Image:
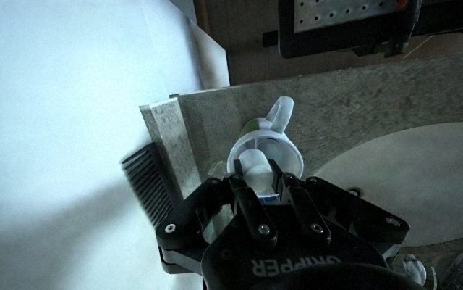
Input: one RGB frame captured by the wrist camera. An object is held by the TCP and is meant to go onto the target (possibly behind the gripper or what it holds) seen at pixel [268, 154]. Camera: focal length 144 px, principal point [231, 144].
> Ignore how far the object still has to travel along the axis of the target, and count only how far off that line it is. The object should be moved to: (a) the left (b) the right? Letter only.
b
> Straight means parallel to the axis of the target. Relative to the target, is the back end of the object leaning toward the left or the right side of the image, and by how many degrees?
Toward the right side, 9.5 degrees
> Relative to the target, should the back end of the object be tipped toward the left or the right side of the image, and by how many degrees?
Toward the left side, 9.5 degrees
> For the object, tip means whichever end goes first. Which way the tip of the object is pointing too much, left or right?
It points too much to the left.
